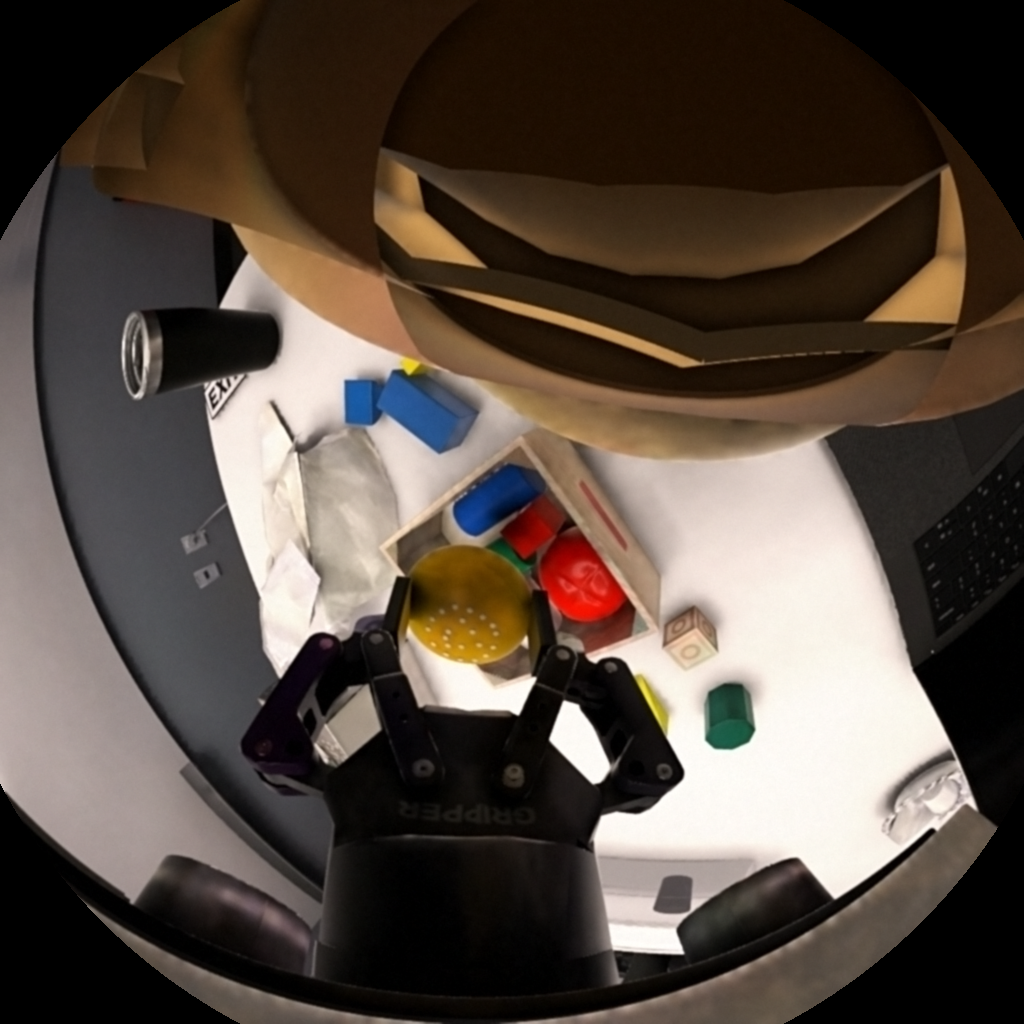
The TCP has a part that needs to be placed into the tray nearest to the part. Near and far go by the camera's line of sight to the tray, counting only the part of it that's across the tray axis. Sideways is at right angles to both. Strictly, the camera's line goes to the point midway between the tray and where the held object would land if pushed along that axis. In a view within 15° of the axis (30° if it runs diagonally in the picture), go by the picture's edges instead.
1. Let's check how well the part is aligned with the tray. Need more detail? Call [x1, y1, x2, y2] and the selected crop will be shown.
[310, 340, 750, 780]
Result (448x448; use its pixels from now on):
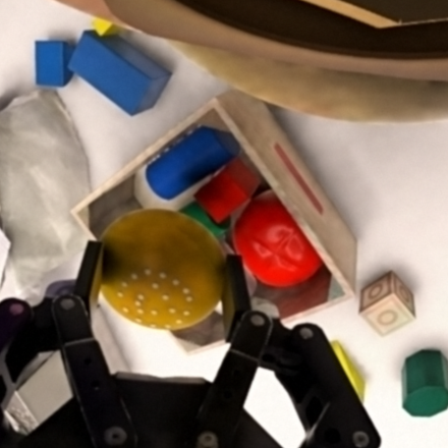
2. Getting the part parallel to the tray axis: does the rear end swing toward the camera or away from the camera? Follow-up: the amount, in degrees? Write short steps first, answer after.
Leading end at (161, 266)
20 mm back along its center line: (153, 289)
If it were straight, that would be at (142, 288)
The difference has a component of 4.6 px toward the camera
At about 1.49 px/mm, that's 4.6 / 1.49 = 3.1 mm
Its rear end leans asin(3.1 / 20) = 9° that way, so its leading end points away from the camera
=> Away, 9°
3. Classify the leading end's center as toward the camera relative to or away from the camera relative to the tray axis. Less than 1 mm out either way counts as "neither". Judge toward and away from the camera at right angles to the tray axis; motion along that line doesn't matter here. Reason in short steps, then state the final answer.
Leading end at (161, 266), tray at (198, 252)
Gap along the axis ≈ 35.7 mm
Pushed straight in, it lands at (189, 233)
Its miss has a component of 9.2 px toward the camera
Scale that way ≈ 1.39 px/mm
Offset = 9.2 / 1.39 = 6.6 mm
=> Toward
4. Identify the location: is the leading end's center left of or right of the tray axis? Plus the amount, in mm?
Left, 11.2 mm
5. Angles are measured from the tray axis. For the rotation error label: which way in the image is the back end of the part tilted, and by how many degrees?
Right, 12°
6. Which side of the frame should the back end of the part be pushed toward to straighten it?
Left
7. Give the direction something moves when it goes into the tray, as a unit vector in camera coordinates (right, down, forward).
[0.35, -0.34, 0.87]
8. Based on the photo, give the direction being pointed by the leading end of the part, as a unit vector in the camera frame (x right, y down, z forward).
[0.10, -0.34, 0.94]
